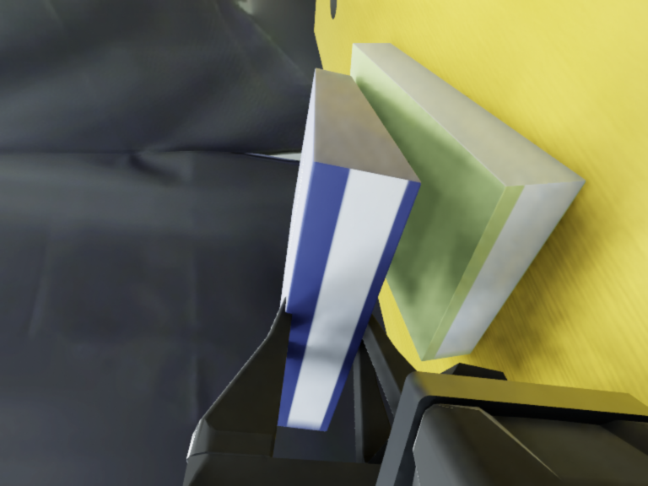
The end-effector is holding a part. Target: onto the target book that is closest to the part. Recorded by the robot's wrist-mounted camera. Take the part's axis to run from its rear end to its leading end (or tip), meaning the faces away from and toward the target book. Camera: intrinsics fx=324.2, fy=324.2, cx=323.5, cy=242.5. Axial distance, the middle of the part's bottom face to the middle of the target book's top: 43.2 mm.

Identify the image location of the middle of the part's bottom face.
(342, 208)
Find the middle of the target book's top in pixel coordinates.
(381, 178)
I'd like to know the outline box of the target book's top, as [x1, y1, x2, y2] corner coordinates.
[341, 42, 507, 362]
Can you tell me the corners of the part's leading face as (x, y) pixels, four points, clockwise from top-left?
(351, 75), (426, 185), (327, 431), (321, 214)
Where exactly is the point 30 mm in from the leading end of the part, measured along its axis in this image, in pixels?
(304, 202)
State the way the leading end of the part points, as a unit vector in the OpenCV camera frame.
[0.98, 0.15, 0.12]
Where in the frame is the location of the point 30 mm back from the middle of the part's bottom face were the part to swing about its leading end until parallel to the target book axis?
(304, 211)
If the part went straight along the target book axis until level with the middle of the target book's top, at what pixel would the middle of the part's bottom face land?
(395, 204)
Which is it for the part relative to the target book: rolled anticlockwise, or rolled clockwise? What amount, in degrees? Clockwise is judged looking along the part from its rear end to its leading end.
anticlockwise, 7.9 degrees
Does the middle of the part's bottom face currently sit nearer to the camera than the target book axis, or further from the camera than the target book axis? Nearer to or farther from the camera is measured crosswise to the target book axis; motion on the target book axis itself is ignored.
nearer
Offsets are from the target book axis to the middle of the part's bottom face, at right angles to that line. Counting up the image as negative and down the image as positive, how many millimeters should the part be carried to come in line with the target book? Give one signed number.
-21.6 mm
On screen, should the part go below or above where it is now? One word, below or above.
above
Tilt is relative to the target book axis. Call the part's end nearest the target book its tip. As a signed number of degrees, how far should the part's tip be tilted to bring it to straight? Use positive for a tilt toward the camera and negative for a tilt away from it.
-4.0°
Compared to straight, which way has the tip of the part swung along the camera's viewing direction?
Toward the camera
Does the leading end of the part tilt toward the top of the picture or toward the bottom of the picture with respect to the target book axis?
down
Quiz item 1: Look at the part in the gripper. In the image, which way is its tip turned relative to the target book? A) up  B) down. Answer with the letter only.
B
